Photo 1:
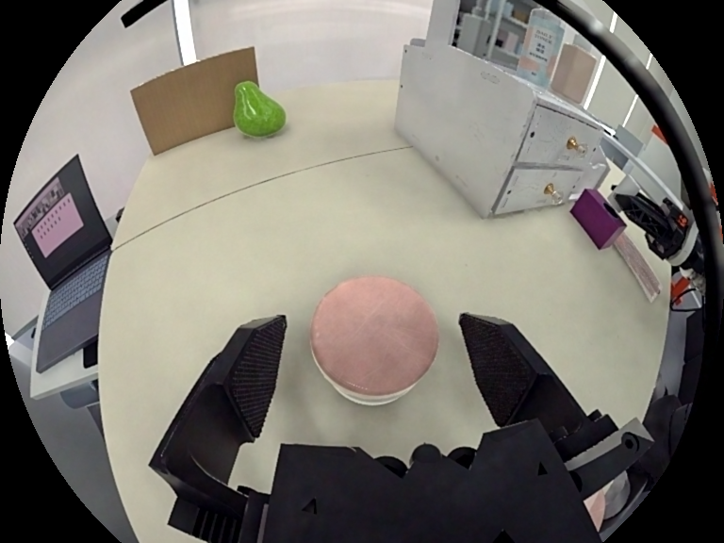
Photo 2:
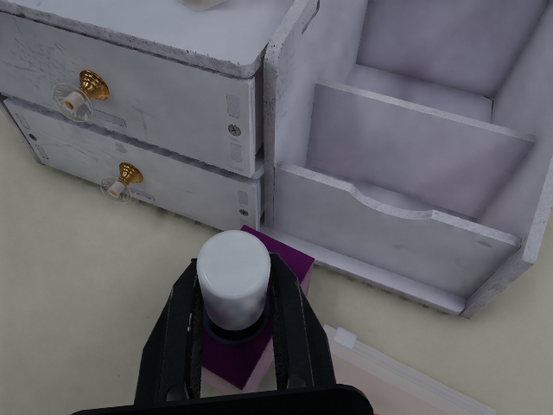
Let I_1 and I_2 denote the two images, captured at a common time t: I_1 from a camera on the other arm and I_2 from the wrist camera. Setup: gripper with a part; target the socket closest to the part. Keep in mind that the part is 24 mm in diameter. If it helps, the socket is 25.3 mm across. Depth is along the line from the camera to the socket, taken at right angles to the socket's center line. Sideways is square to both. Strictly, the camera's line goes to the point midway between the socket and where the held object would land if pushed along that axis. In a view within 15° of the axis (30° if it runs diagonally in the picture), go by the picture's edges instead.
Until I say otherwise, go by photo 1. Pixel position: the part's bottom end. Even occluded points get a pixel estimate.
(613, 205)
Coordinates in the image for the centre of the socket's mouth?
(610, 210)
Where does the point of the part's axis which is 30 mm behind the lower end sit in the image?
(628, 188)
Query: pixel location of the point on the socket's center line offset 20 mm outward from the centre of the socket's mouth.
(619, 198)
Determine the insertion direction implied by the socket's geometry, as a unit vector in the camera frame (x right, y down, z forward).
[-0.05, 0.58, 0.82]
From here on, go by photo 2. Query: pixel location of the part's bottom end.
(235, 300)
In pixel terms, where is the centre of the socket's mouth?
(235, 309)
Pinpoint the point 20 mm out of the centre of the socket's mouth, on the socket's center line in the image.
(232, 289)
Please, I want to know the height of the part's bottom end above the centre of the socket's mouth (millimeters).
7.5 mm
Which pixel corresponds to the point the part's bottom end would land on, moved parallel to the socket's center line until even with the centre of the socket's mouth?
(236, 307)
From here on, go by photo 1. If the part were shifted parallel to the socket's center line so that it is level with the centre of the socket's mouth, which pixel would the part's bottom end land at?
(610, 209)
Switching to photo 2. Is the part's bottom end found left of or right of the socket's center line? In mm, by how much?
Right, 0.4 mm
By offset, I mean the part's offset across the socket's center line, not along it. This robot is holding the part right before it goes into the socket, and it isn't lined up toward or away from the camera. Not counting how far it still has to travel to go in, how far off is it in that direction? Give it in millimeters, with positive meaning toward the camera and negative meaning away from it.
-0.9 mm
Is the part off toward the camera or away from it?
away
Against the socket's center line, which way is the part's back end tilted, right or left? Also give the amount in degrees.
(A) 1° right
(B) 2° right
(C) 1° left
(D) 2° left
B
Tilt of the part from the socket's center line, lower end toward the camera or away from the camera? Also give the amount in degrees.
Away, 7°
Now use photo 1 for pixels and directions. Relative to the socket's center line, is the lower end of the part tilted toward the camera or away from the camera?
Toward
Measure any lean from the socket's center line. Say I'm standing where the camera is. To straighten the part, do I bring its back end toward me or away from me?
Toward
